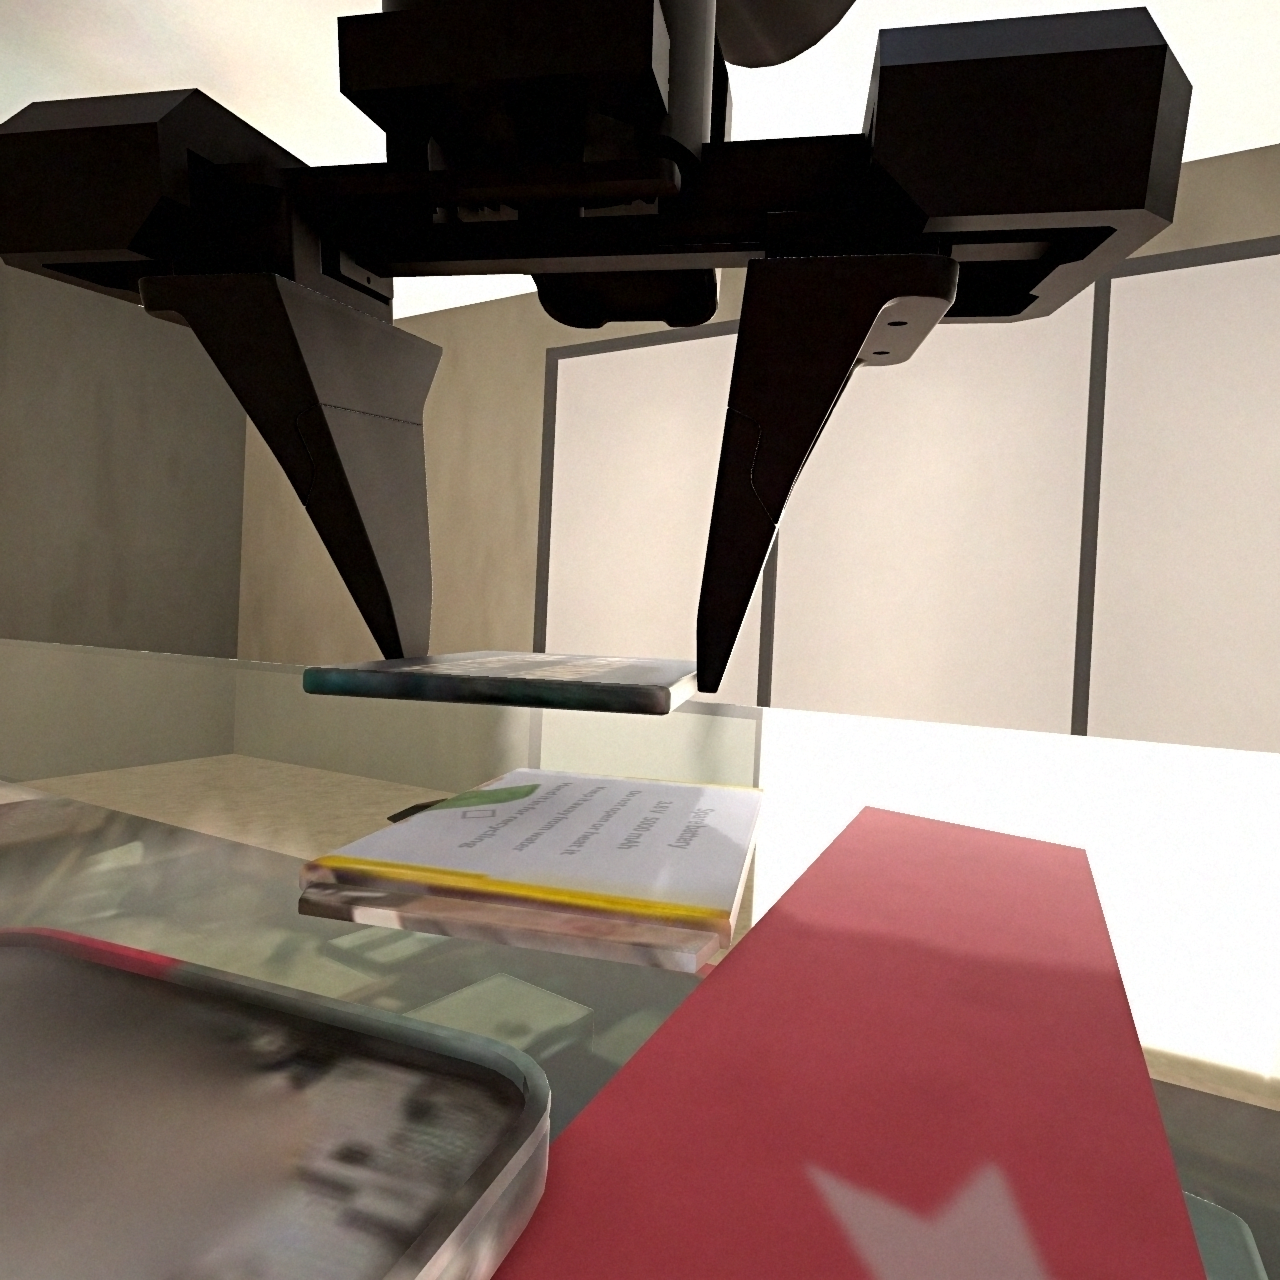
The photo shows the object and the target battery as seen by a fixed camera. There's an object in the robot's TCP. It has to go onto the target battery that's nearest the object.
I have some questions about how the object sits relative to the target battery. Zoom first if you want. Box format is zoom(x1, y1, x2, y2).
zoom(90, 340, 870, 1120)
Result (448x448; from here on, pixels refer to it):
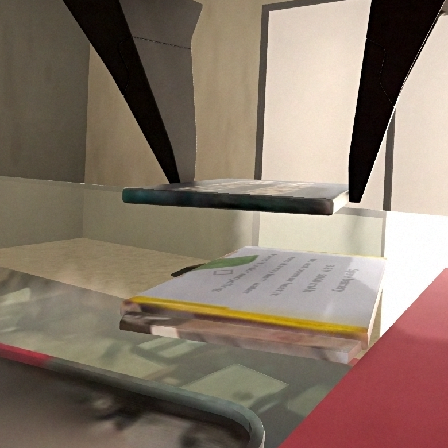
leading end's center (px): (264, 198)
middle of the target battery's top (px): (287, 273)
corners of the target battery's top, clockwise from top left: (117, 301), (245, 244), (389, 257), (371, 332)
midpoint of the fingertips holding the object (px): (261, 193)
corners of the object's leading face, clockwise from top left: (119, 203), (226, 187), (360, 194), (332, 216)
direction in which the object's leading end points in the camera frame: [-0.04, 1.00, 0.03]
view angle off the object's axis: 85°
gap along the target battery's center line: 22.8 mm
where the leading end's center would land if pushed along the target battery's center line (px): (261, 262)
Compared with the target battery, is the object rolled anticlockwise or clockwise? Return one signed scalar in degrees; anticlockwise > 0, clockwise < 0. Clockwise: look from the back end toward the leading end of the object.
1
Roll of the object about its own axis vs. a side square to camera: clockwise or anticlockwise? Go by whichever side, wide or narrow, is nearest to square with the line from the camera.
clockwise
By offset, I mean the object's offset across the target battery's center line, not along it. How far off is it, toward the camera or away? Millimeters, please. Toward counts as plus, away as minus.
-14.3 mm
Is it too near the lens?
No
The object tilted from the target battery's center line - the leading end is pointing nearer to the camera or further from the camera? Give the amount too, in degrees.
1° further
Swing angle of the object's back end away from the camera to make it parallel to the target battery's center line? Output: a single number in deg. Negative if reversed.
1
